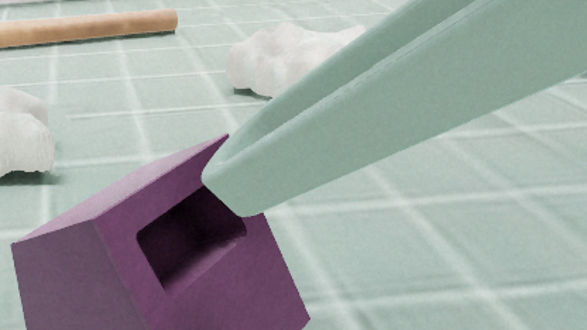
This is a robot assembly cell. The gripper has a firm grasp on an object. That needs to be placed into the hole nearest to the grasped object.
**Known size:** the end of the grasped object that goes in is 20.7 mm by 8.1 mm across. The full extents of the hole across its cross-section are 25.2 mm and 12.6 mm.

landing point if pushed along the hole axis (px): (174, 190)
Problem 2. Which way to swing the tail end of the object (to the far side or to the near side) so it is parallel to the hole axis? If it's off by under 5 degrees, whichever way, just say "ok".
far side
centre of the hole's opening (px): (196, 234)
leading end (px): (230, 172)
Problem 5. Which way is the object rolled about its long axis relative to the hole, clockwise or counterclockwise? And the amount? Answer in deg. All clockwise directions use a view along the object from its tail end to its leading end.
14.4 degrees counterclockwise
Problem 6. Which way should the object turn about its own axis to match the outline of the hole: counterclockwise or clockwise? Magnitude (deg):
14.4 degrees clockwise
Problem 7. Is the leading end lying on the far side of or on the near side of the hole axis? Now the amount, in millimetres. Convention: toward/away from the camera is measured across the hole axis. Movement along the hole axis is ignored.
2.4 mm to the near side
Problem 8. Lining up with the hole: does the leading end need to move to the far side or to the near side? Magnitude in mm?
2.4 mm to the far side
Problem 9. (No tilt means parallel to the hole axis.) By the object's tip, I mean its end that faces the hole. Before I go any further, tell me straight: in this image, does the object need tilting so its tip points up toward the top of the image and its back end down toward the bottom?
Yes
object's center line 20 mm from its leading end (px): (327, 115)
